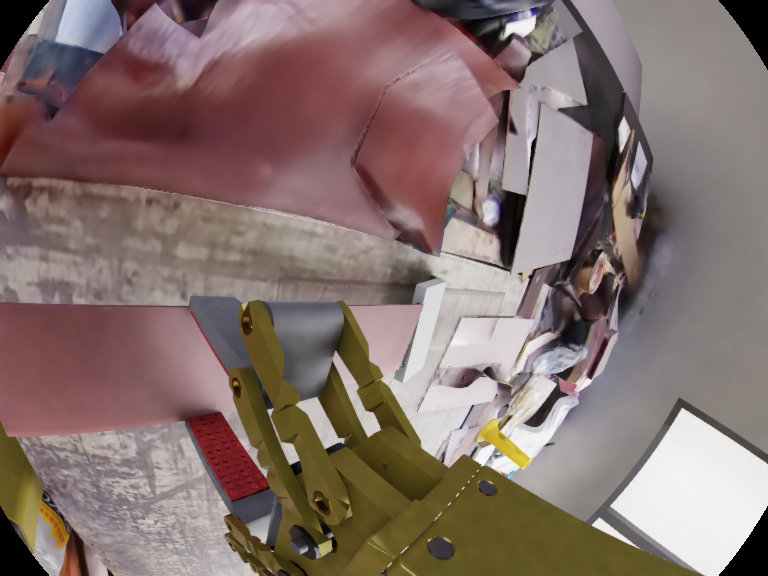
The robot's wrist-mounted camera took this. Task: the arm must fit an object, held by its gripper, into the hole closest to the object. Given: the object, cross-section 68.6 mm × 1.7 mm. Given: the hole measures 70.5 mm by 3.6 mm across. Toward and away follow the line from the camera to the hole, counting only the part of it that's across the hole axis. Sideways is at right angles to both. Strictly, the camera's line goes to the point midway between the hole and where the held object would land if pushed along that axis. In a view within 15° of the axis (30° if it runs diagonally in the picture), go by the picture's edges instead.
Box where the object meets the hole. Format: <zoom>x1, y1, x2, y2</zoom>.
<zoom>100, 126, 550, 576</zoom>
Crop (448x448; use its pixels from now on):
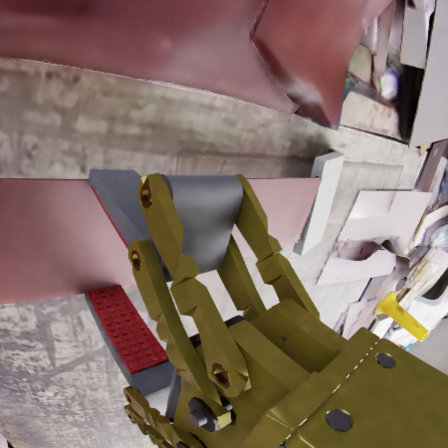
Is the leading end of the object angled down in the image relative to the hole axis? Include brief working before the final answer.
Leading end at [309, 210]
50 mm back along its center line: [275, 217]
If it were straight, that would be at [278, 228]
The difference has a component of 11.5 px up in the image
At about 1.26 px/mm, that's 11.5 / 1.26 = 9.1 mm
Its rear end leans asin(9.1 / 50) = 10° that way, so its leading end points down in the image
Final answer: Yes
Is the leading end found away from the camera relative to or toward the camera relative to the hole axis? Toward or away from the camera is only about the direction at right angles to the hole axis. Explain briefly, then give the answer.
Leading end at [309, 210], hole at [308, 209]
Gap along the axis ≈ 8.2 mm
Pushed straight in, it lands at [313, 208]
Its miss has a component of 5.0 px toward the camera
Scale that way ≈ 0.87 px/mm
Offset = 5.0 / 0.87 = 5.7 mm
Final answer: Toward
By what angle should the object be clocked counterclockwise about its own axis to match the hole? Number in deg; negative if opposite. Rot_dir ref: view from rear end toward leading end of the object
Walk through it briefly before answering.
Across its leading end, its midline runs from [297, 241] to [322, 177]
Matched to the hole, that would run from [298, 242] to [320, 176]
So it's rolled about 4° clockwise
Final answer: 4
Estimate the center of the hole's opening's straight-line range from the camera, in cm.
29.2 cm
